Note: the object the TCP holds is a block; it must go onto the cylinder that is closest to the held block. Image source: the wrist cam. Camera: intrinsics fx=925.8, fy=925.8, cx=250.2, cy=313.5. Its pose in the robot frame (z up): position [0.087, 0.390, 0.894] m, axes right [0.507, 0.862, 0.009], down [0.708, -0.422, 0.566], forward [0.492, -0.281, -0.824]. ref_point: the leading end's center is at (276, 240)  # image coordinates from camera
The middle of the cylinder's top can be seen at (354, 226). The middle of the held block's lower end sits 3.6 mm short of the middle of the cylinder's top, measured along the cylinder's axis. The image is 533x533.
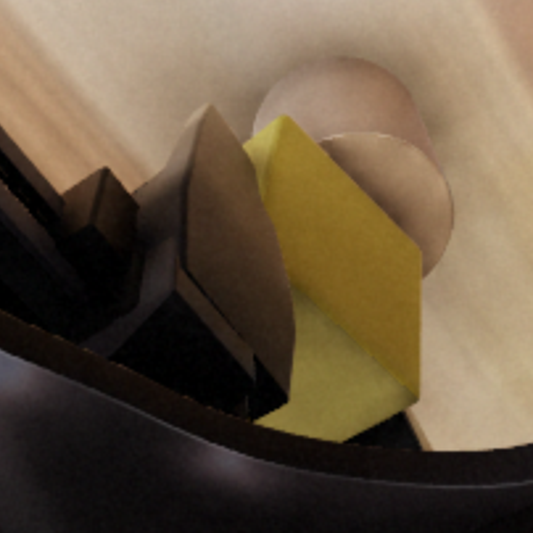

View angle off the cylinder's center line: 29.9°
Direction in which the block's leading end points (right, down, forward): [0.14, -0.64, 0.75]
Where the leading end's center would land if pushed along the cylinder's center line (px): (275, 227)
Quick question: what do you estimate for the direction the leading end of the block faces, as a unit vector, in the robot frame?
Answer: [-0.01, 0.18, -0.98]
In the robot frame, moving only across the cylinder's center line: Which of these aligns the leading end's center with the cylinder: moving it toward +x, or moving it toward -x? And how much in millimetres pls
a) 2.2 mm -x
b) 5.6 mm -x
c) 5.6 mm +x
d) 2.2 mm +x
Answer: c
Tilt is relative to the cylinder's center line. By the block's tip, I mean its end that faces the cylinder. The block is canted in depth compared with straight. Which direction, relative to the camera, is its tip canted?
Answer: Toward the camera
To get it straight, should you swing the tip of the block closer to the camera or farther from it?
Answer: farther
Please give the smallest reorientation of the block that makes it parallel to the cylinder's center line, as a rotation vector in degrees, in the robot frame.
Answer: [-10, -1, 0]
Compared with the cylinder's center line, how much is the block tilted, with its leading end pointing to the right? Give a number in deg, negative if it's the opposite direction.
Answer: 9.5
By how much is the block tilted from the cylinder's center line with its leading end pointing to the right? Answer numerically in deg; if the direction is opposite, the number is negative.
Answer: 9.5
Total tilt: 10.5°
